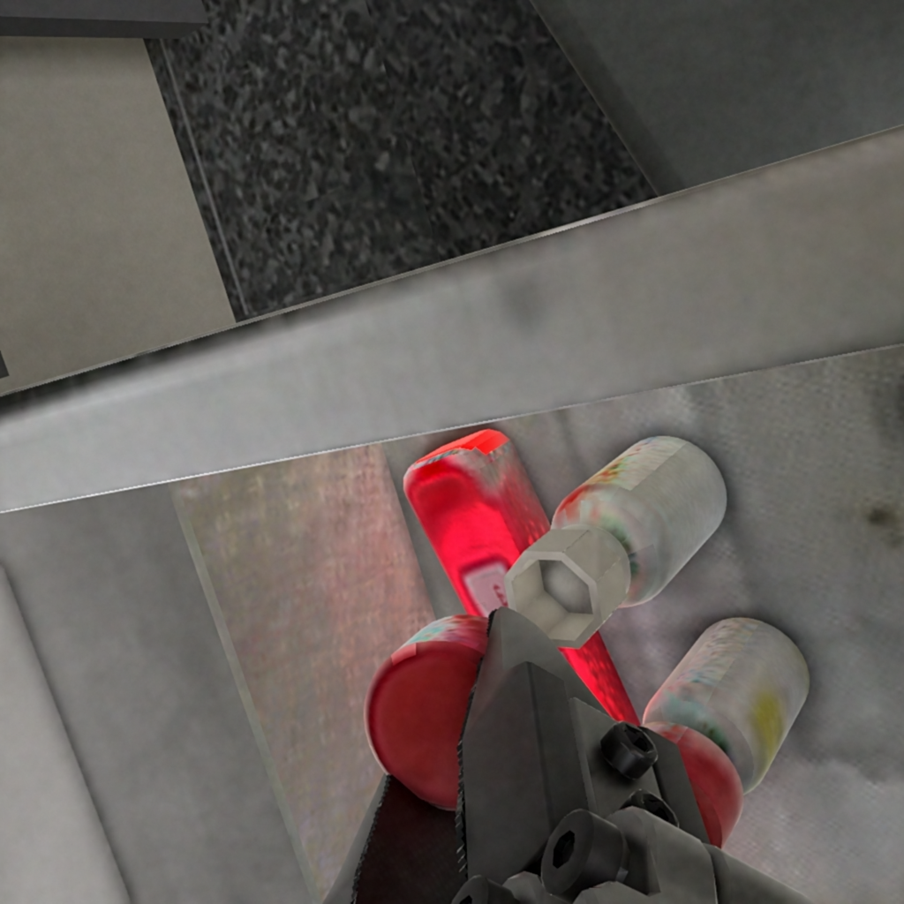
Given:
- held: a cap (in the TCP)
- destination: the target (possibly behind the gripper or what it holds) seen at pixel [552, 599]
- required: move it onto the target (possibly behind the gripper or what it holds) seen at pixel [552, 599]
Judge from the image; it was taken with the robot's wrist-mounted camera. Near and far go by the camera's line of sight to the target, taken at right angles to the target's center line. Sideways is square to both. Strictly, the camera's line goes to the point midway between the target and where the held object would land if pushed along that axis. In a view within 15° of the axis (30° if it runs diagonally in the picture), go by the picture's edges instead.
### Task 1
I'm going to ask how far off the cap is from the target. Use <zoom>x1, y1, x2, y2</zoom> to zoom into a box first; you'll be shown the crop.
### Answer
<zoom>350, 530, 680, 860</zoom>
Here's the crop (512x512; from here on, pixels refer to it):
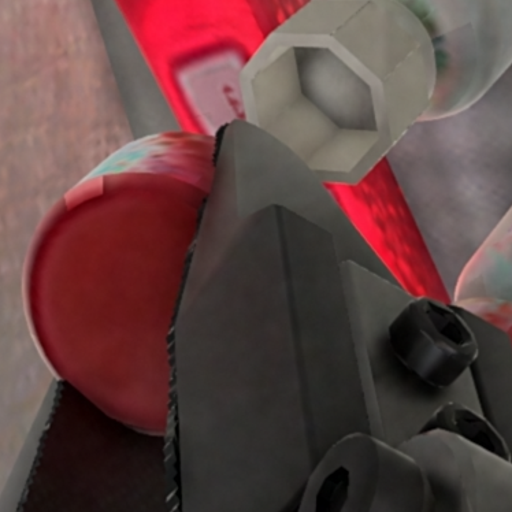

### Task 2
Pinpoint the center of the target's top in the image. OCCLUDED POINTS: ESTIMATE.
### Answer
[314, 108]

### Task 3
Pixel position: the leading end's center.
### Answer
[193, 253]

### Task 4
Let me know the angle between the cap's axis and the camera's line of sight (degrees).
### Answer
28°

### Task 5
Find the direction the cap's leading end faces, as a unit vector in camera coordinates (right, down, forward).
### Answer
[0.32, -0.15, 0.93]

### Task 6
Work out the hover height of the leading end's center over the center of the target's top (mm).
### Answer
28.4 mm

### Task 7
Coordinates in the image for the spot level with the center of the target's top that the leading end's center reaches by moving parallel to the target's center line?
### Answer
[331, 120]

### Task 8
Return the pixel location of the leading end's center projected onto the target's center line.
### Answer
[174, 238]

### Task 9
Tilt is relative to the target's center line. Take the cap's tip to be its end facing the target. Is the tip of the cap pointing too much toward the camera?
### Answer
No

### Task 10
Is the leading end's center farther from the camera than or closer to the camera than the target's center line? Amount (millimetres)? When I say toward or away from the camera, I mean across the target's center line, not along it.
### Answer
closer, 0.6 mm
